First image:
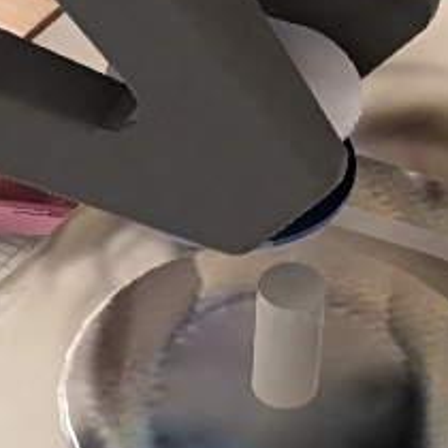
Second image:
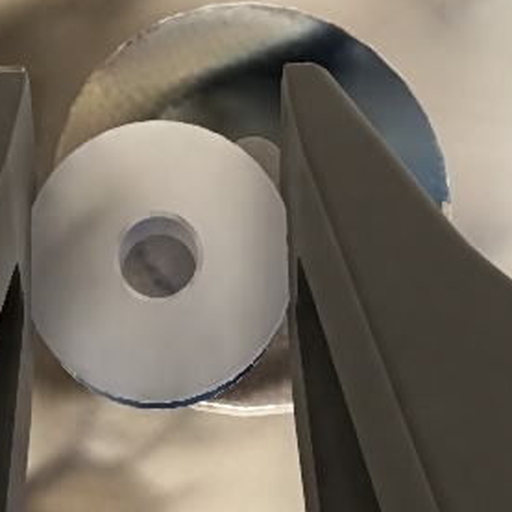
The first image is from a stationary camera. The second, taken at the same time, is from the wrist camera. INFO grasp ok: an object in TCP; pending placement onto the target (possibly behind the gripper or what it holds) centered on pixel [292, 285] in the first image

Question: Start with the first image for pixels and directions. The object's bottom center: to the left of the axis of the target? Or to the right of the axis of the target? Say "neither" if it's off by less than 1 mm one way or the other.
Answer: left

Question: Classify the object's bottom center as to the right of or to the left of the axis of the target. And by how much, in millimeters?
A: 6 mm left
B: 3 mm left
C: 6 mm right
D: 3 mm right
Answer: A

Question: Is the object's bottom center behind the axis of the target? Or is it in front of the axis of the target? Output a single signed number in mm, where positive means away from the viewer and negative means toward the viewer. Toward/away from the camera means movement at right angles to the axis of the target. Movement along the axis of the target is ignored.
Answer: 11
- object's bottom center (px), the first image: [231, 165]
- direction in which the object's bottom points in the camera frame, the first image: [-0.16, 0.72, 0.67]
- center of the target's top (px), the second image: [253, 169]
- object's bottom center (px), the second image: [159, 272]
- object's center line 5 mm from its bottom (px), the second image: [158, 263]
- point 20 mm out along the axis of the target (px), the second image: [265, 113]
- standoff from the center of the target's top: 3 mm
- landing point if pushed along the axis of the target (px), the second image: [160, 278]
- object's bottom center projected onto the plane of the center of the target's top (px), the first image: [230, 194]

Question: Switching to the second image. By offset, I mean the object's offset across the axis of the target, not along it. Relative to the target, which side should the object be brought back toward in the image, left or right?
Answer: Right
